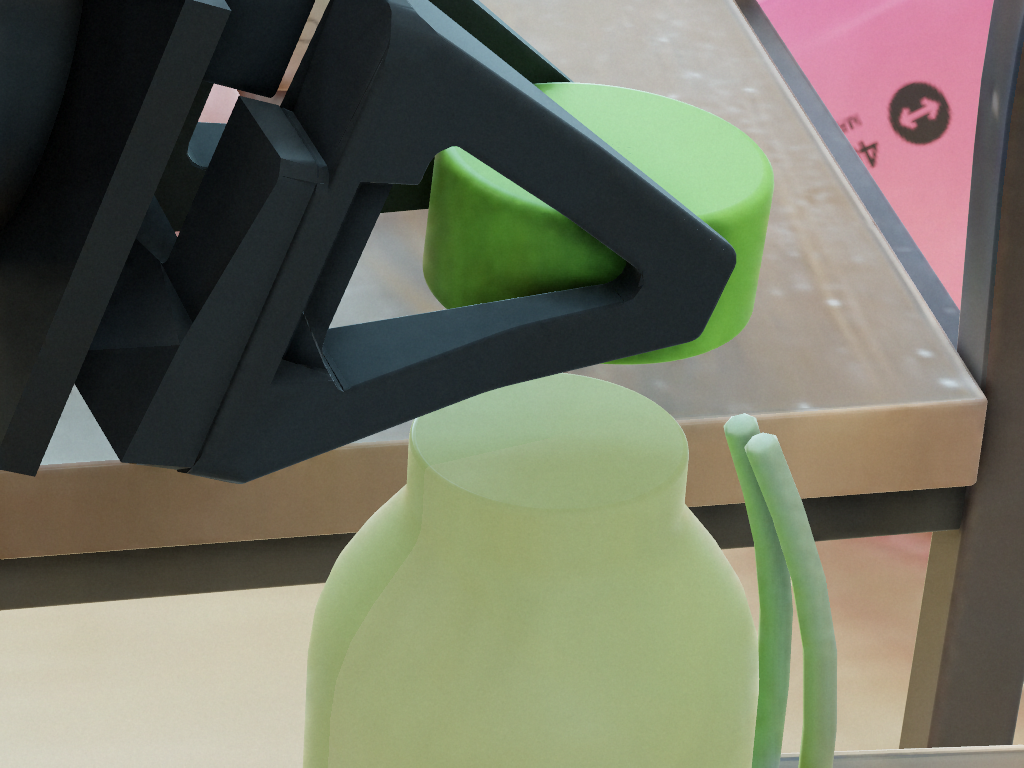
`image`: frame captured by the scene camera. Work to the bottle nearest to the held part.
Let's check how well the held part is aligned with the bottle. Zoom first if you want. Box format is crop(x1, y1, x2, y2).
crop(350, 30, 890, 570)
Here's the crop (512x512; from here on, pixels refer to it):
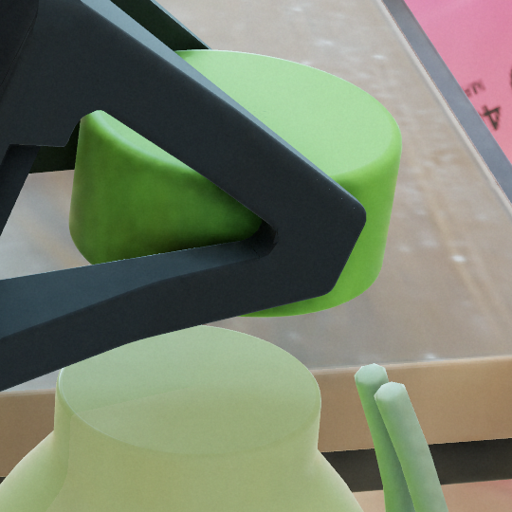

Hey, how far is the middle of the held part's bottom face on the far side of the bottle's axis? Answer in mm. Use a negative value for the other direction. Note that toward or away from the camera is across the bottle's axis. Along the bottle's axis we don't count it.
2

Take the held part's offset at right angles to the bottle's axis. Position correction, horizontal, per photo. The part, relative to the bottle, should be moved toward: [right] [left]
Left

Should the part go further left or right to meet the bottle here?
left

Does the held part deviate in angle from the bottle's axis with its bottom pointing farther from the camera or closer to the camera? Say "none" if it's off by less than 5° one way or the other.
none

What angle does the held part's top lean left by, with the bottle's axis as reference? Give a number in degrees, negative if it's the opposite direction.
-4
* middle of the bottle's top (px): (188, 386)
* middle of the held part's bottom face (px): (225, 243)
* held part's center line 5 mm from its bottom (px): (229, 214)
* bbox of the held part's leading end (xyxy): [69, 173, 381, 319]
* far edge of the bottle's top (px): (193, 321)
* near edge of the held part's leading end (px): (221, 317)
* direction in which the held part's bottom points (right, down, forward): [-0.12, 0.87, 0.47]
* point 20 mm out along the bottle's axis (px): (196, 273)
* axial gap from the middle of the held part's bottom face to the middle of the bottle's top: 24 mm
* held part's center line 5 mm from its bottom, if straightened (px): (227, 214)
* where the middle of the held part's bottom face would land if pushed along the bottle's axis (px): (215, 381)
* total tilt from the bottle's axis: 4°
